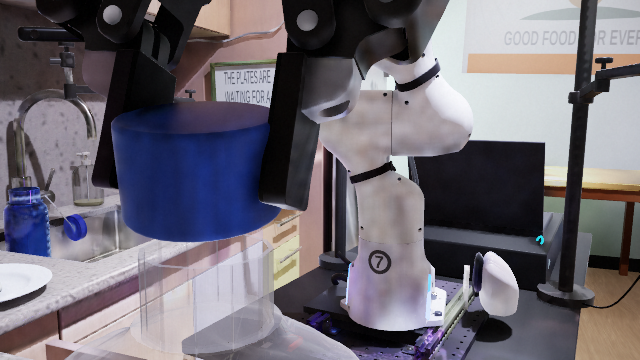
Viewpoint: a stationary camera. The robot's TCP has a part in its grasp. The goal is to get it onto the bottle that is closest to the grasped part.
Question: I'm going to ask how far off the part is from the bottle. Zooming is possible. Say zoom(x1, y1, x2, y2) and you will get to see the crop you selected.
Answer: zoom(70, 40, 300, 270)
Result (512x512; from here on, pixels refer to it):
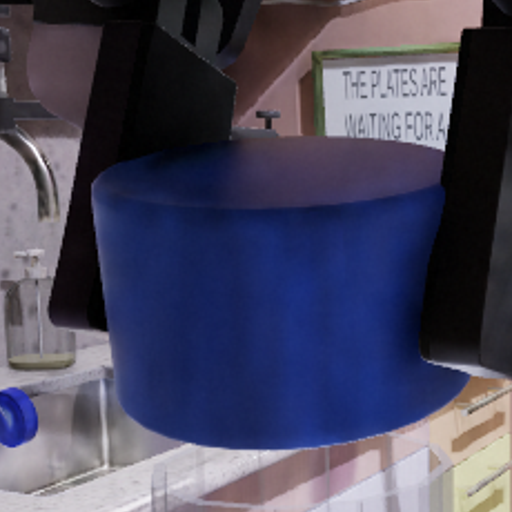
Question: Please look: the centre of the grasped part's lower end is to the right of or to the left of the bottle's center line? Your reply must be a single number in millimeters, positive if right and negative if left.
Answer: 0
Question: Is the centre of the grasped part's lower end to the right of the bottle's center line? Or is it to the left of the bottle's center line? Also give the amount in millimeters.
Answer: 0 mm
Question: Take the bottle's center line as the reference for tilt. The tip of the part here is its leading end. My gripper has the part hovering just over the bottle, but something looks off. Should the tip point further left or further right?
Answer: Further left.
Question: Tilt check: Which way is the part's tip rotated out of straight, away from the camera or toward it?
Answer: The tip is rotated 11° away from the camera.
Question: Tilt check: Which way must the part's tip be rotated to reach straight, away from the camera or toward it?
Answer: The tip must be rotated 11° toward the camera.
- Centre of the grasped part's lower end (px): (300, 378)
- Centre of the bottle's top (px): (304, 463)
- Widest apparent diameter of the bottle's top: 301 px
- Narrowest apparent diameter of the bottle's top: 79 px
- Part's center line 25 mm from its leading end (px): (285, 176)
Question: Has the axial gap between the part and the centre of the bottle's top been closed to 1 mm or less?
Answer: No
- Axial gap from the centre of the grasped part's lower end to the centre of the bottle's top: 11 mm
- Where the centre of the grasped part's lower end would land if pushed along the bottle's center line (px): (303, 464)
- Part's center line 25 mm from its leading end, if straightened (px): (295, 172)
